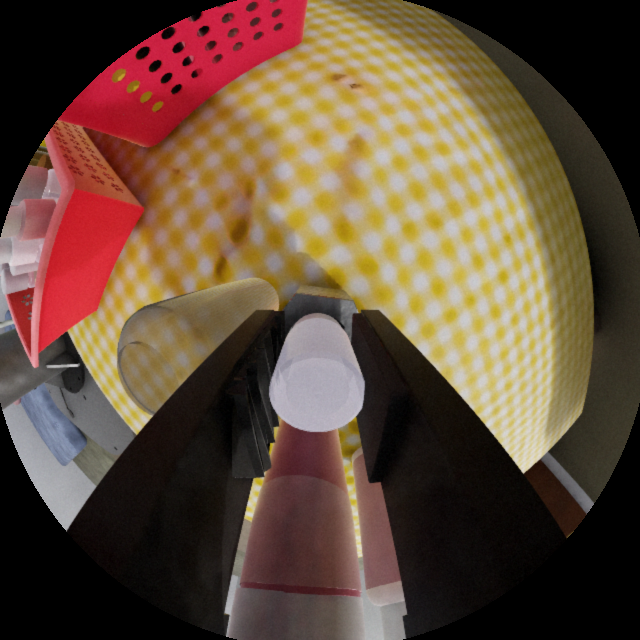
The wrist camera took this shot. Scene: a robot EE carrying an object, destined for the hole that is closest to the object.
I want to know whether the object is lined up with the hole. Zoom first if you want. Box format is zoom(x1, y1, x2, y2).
zoom(250, 270, 400, 420)
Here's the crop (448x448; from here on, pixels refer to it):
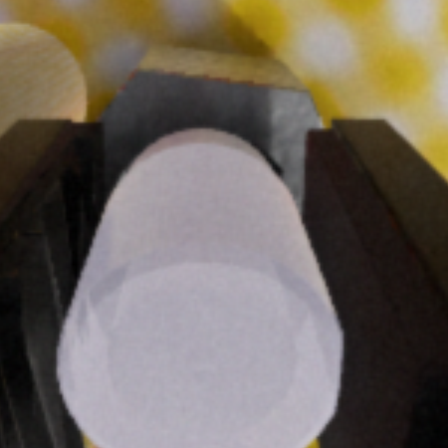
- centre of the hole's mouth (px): [203, 222]
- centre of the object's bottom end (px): [200, 208]
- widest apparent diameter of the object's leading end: 162 px
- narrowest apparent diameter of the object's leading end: 152 px
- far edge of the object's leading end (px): [200, 281]
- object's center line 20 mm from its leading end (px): [201, 264]
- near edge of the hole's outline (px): [204, 129]
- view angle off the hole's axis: 20°
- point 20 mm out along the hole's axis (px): [203, 279]
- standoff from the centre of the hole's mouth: 0.0030 m
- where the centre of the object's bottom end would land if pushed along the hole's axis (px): [201, 201]
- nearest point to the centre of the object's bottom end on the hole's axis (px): [203, 229]
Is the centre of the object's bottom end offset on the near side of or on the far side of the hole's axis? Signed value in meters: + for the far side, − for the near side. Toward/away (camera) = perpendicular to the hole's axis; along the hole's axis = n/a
-0.0033
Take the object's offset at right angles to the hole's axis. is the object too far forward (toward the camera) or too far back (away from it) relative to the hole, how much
too far forward, 3.3 mm
